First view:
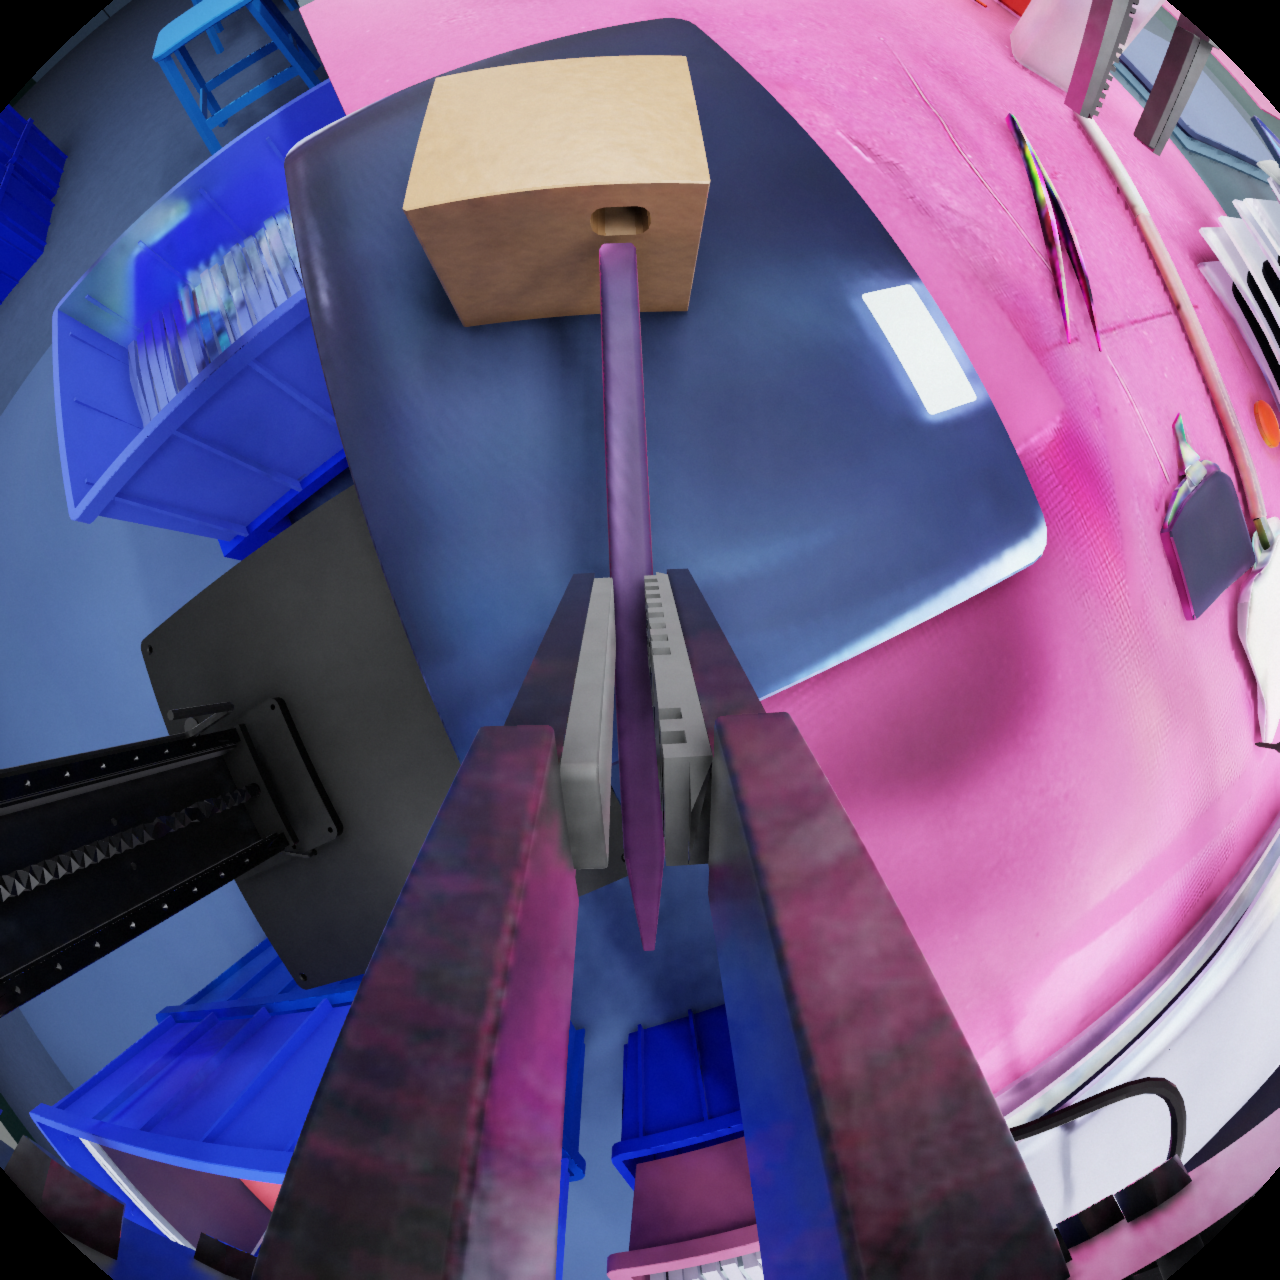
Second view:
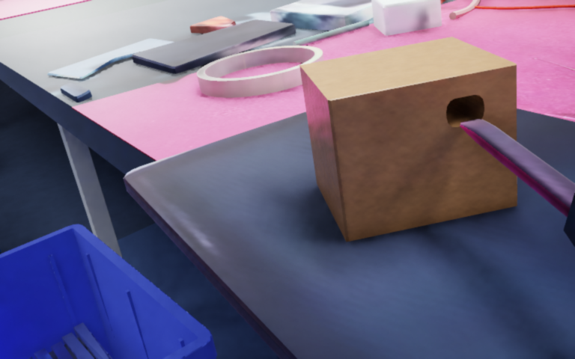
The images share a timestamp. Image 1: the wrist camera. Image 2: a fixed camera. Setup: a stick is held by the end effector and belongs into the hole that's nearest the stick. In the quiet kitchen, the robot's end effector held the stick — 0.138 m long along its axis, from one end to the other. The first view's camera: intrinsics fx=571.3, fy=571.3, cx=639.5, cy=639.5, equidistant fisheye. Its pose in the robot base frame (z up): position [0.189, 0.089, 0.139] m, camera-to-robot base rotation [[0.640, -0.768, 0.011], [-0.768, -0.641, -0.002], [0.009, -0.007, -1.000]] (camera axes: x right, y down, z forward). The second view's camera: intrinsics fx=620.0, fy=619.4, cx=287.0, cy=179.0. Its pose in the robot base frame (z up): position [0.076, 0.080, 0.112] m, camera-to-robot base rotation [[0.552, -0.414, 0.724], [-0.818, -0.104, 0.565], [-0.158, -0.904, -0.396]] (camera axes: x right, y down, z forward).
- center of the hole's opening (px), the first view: (620, 221)
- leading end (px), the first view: (617, 244)
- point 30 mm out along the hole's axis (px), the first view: (626, 339)
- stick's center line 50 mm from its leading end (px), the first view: (627, 473)
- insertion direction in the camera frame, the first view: [-0.05, -1.00, 0.01]
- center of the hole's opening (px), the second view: (465, 111)
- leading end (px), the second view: (469, 121)
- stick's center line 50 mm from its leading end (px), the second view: (561, 192)
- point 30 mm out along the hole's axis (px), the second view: (512, 142)
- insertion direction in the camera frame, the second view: [-0.15, -0.37, 0.91]
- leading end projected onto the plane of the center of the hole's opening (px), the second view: (463, 117)
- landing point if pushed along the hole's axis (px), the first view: (616, 226)

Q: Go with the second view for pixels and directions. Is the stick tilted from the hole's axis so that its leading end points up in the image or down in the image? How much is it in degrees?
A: up, 2°

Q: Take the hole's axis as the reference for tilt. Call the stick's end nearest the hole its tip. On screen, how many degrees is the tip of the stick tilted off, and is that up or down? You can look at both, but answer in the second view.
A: 2°, up

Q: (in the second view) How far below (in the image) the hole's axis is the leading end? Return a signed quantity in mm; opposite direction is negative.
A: 2

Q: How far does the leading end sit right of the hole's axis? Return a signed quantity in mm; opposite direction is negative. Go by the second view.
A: -1

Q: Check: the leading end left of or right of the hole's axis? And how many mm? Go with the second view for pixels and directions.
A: left, 1 mm

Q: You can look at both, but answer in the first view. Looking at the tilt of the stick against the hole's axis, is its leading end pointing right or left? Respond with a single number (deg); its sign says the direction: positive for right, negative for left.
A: 0
